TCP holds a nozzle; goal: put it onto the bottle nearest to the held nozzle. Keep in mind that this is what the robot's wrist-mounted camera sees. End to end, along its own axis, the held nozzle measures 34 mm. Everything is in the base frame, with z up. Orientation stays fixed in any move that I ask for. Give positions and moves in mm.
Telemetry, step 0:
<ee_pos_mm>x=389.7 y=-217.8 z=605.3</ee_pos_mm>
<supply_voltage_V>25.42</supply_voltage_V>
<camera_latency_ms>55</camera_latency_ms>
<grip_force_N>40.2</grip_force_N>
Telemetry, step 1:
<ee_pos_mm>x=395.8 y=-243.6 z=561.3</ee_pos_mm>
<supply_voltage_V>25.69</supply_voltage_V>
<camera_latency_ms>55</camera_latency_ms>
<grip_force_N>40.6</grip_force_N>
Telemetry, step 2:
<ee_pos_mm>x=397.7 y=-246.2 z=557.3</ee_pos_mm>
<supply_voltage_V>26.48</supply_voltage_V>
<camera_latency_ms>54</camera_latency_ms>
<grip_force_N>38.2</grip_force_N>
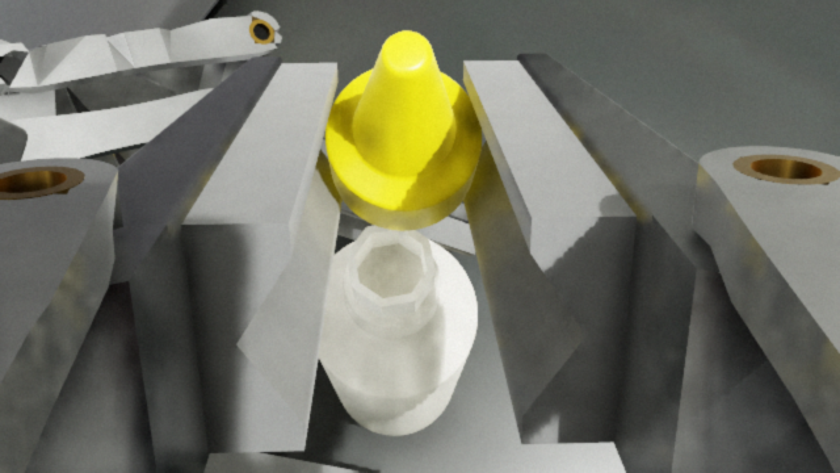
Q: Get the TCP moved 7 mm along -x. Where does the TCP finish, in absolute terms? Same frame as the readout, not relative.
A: x=390.7 y=-246.2 z=557.3
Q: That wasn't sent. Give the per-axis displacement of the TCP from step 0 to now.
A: x=8.0 y=-28.4 z=-48.0
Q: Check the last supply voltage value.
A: 26.48 V
